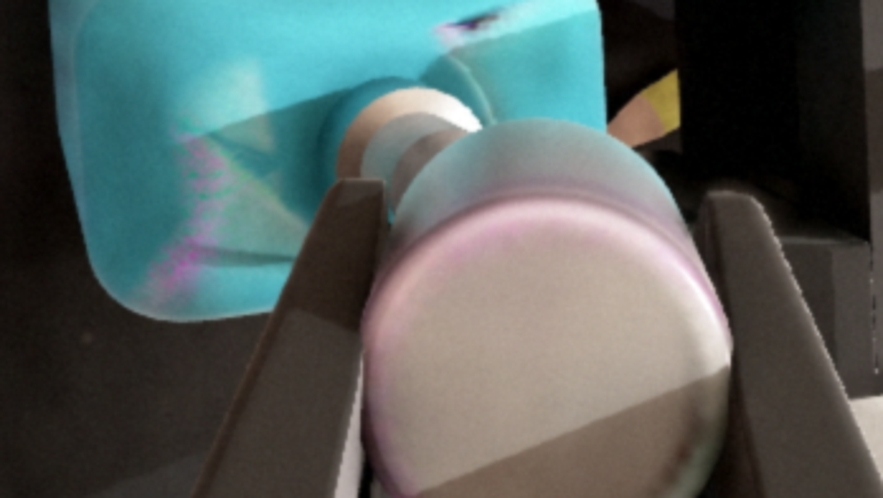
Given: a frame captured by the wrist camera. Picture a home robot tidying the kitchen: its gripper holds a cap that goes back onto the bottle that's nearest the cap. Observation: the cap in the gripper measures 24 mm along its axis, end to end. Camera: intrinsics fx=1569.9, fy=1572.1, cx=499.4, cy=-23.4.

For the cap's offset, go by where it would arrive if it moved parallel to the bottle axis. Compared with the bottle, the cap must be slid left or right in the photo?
Left
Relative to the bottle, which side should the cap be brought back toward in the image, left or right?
Left
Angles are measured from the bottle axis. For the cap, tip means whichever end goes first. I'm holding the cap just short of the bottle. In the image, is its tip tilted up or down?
Up
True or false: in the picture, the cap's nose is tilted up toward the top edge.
True
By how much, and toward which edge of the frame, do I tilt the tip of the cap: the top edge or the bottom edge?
2° toward the bottom edge
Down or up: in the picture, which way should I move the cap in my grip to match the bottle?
up
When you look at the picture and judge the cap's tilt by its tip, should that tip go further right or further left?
The tip should go further left.
